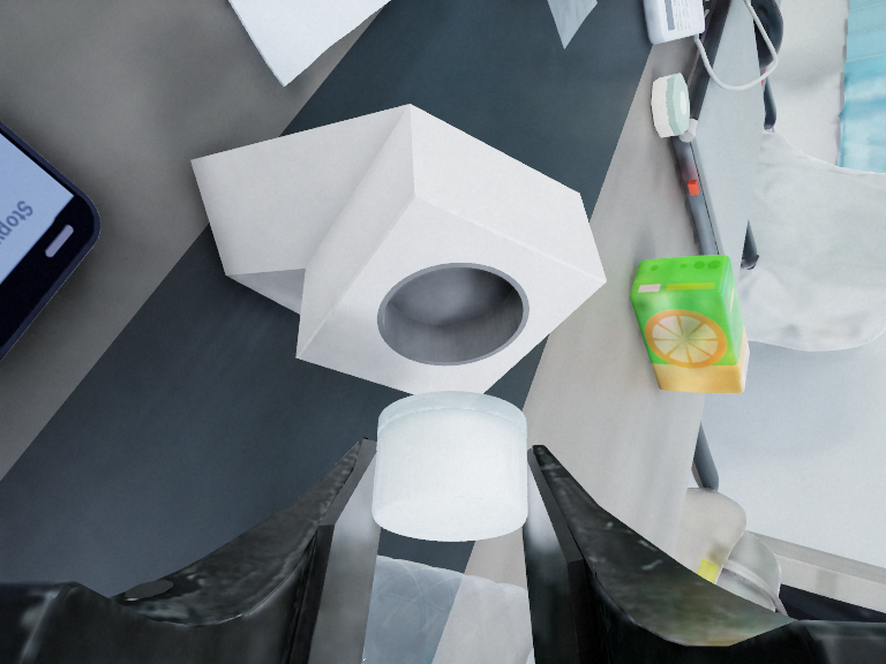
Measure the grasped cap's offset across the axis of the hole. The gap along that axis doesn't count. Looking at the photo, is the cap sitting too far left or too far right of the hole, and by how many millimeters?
Too far left, 2.3 mm

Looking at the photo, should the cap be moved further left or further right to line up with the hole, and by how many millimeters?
Further right, 2.3 mm

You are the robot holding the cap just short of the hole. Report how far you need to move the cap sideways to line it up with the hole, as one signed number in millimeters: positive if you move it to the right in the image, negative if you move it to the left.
+2.3 mm

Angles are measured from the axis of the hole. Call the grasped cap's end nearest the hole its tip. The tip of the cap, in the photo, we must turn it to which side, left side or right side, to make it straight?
left

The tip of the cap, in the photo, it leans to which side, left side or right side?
right

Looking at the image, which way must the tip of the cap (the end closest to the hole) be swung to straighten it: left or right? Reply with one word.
left

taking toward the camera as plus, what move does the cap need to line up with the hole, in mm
+6.5 mm

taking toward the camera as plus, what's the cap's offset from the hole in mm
-6.5 mm

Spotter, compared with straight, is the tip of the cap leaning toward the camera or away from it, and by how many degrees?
Toward the camera, 8°

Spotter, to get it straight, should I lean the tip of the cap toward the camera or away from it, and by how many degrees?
Away from the camera, 8°

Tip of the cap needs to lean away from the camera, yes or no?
Yes
